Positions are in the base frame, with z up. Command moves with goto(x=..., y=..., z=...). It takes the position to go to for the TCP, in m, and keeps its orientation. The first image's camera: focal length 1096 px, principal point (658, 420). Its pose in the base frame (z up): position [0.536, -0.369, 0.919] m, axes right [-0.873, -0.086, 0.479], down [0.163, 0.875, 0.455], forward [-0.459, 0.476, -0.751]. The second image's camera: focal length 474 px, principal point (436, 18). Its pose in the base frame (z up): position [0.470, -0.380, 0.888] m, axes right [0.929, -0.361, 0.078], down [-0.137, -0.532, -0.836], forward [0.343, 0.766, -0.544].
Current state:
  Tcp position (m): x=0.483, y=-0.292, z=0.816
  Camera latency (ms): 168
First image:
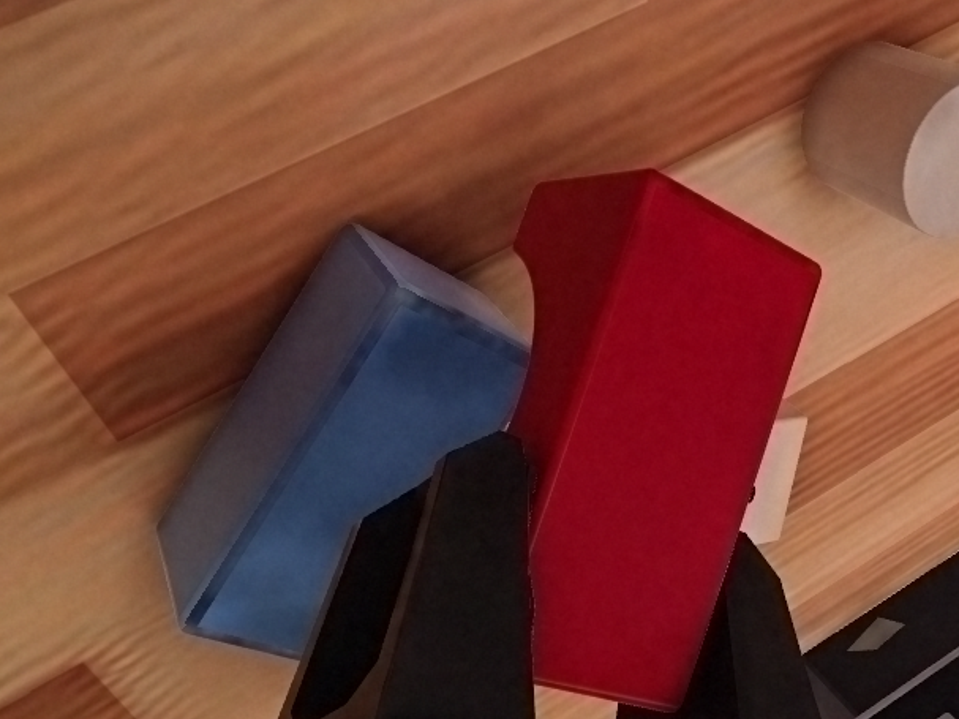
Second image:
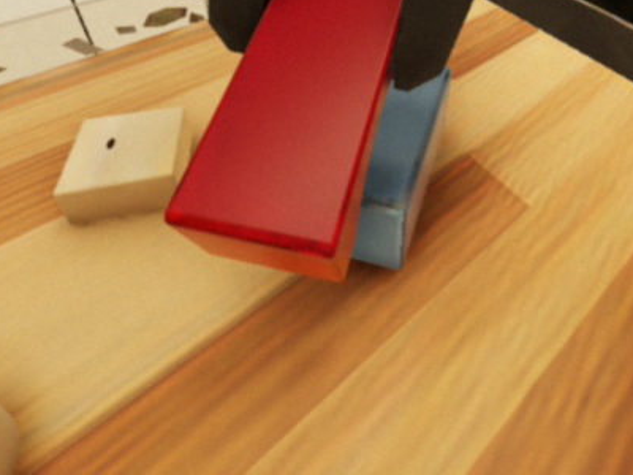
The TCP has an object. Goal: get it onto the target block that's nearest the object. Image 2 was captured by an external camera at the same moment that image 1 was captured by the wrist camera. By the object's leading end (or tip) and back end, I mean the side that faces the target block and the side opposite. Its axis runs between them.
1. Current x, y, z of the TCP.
x=0.483, y=-0.292, z=0.816

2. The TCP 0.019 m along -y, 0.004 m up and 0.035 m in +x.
goto(x=0.518, y=-0.311, z=0.820)

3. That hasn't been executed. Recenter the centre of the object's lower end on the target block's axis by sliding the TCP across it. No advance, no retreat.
goto(x=0.505, y=-0.277, z=0.816)
